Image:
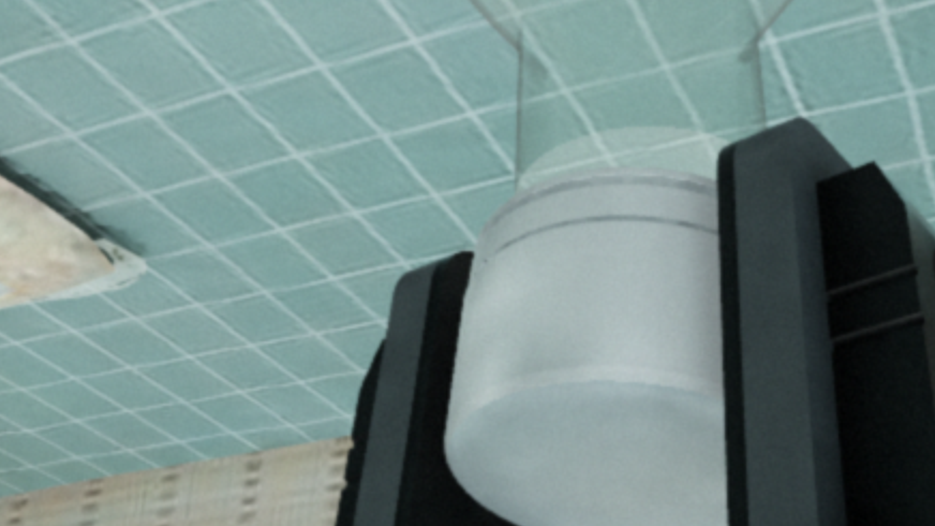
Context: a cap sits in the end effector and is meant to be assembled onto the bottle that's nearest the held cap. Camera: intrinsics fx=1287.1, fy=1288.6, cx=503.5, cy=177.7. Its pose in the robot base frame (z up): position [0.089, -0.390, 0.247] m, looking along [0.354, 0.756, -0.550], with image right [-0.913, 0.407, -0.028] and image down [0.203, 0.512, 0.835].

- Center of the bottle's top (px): [642, 201]
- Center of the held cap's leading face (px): [639, 272]
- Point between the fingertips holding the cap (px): [641, 302]
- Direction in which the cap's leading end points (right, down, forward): [0.12, -0.77, 0.63]
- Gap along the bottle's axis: 11 mm
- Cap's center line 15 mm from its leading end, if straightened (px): [644, 424]
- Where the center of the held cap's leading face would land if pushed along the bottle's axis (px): [635, 170]
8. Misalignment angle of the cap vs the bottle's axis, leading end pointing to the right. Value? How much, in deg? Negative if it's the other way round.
4
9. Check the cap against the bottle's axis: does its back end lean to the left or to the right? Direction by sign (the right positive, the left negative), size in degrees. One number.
-4
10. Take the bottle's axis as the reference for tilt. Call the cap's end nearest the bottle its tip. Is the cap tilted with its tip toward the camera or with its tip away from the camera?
It's tilted 6° with its tip away from the camera.
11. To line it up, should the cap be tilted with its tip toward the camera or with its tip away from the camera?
Tilt it 6° with its tip toward the camera.
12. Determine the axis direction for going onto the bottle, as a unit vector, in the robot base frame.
[0.00, 0.00, -1.00]
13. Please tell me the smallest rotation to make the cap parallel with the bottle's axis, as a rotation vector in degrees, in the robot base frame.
[-8, -2, 0]
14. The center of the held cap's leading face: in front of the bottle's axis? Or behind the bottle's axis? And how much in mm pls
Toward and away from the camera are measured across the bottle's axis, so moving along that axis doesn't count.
6 mm in front
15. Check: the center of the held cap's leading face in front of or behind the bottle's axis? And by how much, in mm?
6 mm in front
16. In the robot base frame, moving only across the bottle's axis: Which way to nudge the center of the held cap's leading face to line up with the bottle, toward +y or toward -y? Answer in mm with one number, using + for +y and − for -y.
6
